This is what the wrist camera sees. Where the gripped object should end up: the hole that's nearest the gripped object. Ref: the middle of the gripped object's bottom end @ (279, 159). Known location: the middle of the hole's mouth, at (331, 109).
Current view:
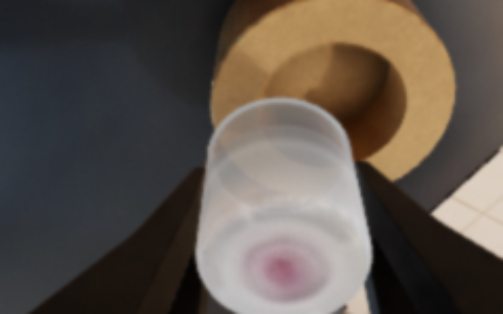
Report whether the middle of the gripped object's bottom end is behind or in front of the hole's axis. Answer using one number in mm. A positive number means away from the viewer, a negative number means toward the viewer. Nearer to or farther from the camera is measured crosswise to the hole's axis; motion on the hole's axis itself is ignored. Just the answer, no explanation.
+3
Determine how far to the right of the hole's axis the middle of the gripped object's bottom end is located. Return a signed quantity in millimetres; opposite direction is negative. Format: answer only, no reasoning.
-15
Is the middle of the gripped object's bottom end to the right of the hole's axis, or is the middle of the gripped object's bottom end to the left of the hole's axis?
left
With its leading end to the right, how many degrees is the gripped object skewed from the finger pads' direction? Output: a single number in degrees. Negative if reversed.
+1
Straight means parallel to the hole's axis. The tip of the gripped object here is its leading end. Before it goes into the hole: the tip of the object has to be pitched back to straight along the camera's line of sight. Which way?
Toward the lens
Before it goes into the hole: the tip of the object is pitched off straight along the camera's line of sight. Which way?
Away from the lens
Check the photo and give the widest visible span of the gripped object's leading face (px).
143
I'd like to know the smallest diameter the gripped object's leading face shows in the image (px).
118
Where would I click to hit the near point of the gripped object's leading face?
(267, 97)
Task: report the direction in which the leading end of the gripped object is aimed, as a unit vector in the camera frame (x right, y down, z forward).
[0.02, -0.44, 0.90]
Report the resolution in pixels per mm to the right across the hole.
3.8
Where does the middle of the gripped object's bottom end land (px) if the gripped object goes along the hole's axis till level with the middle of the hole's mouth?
(277, 128)
